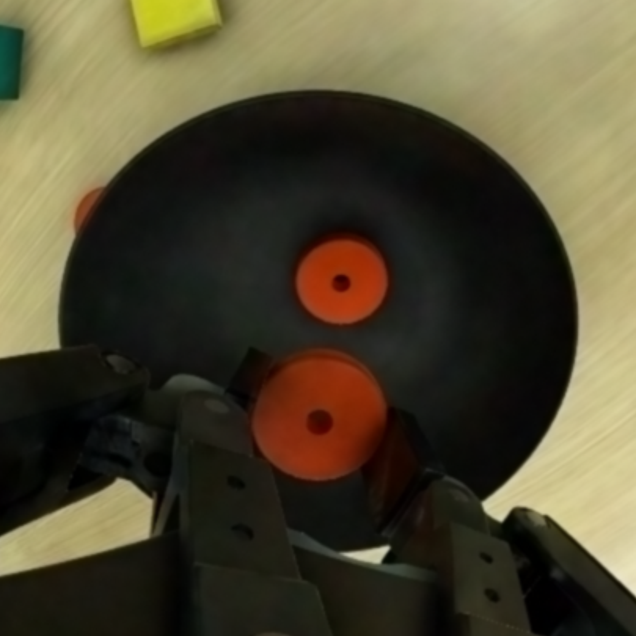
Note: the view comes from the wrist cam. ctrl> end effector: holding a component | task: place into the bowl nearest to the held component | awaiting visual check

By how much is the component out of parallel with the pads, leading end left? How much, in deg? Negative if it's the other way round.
0

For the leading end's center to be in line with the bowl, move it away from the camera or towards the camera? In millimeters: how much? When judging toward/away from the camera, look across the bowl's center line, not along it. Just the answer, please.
1.5 mm towards

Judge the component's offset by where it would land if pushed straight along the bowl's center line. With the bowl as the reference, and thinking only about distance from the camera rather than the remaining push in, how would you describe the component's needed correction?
Closer to the camera

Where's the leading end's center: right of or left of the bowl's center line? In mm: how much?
0.7 mm right

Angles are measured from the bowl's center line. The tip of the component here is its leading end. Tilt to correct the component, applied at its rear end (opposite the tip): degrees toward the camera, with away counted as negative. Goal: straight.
-16°

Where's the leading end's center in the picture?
(317, 409)

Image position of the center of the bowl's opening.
(316, 389)

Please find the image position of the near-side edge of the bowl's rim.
(322, 96)

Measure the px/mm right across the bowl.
3.3

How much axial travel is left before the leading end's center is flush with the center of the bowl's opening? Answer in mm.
8.2 mm

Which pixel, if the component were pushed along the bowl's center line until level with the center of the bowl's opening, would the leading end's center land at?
(318, 393)

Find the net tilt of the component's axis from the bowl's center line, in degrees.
16
